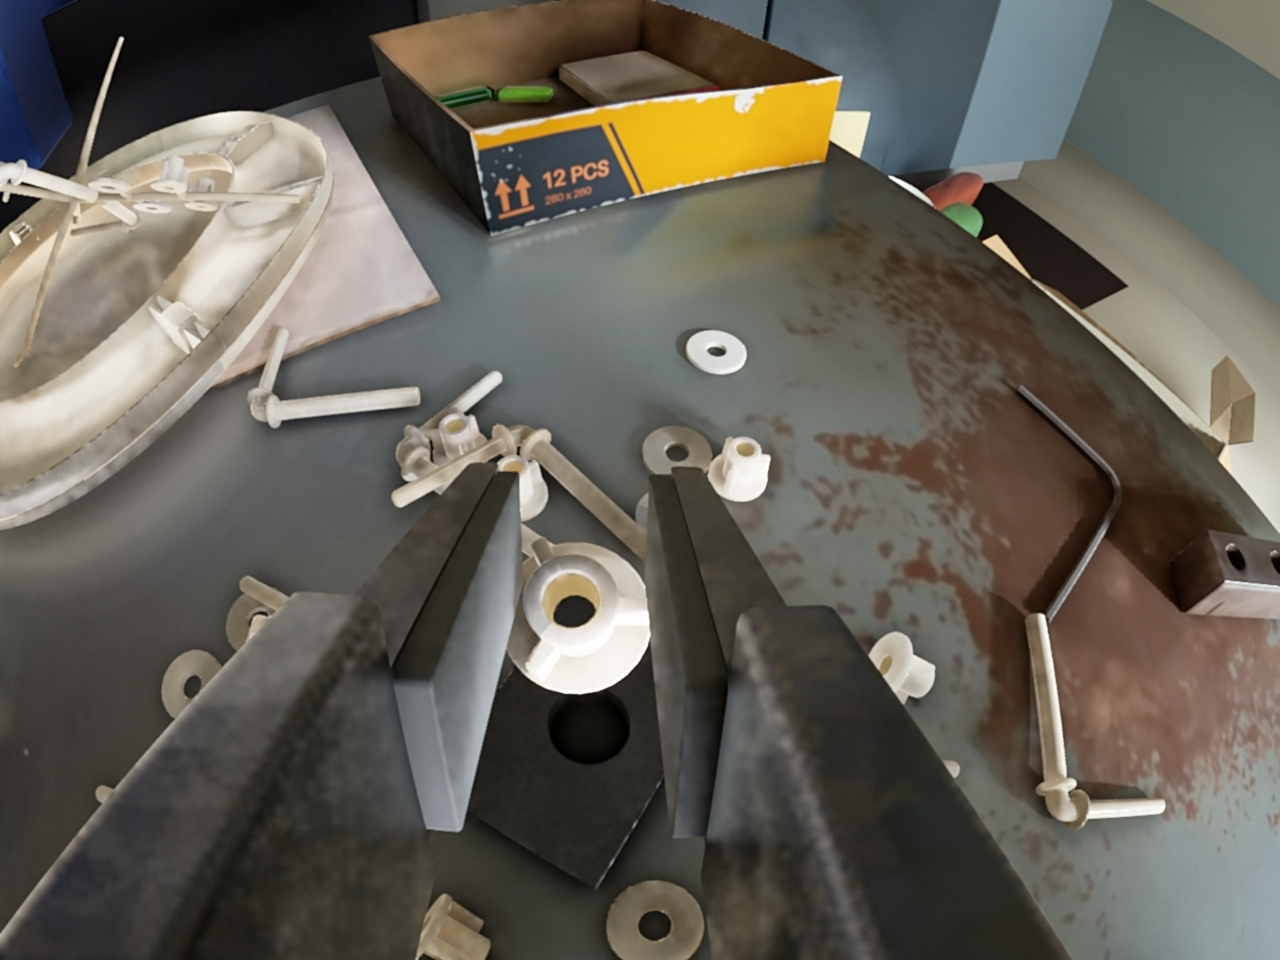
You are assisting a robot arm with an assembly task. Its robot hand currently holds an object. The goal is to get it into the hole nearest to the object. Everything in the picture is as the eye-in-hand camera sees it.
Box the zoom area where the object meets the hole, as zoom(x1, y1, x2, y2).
zoom(380, 410, 800, 830)
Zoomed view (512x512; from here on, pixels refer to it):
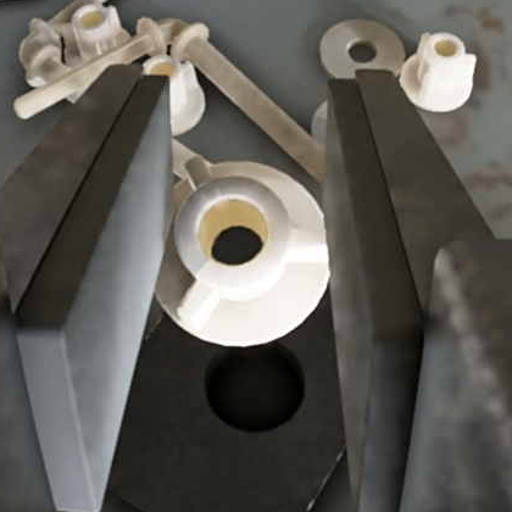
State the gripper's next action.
Tilt the object's upper end 17 deg up in the image, pivoting on its lower end. Shift the object 7.6 mm up in the image. Then push it straight in.
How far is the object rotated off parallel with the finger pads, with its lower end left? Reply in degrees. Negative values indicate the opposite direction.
1
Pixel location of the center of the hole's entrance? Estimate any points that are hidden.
(254, 383)
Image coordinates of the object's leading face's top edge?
(242, 165)
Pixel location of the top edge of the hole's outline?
(256, 335)
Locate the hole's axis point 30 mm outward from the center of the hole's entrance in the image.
(251, 347)
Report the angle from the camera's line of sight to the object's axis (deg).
8
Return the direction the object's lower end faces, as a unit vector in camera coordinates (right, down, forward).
[-0.07, 0.34, 0.94]
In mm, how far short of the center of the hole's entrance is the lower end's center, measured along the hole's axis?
Unclear when looking along the axis: about 80 to 100 mm. A look from the side would settle it.
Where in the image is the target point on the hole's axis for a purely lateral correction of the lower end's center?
(239, 202)
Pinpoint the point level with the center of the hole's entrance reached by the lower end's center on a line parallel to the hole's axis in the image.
(254, 412)
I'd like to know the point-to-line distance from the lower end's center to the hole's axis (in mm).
7.6
